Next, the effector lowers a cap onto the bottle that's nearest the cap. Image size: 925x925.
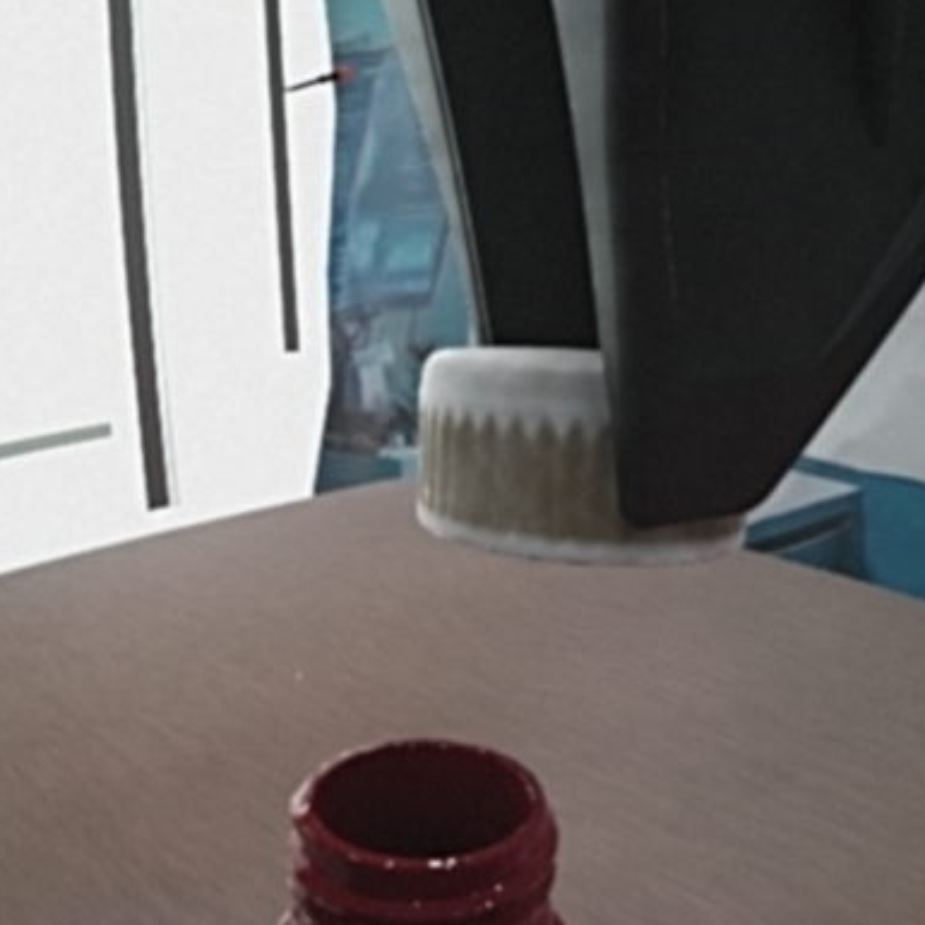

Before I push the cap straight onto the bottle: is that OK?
Not yet. Shift the cap 14.4 mm to the left and 7.1 mm nearer to the camera. Then push it straight on.
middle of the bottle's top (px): (422, 794)
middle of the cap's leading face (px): (581, 522)
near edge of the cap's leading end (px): (596, 566)
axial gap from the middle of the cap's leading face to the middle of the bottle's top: 25.4 mm
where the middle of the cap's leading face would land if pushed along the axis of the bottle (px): (568, 764)
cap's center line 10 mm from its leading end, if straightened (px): (584, 414)
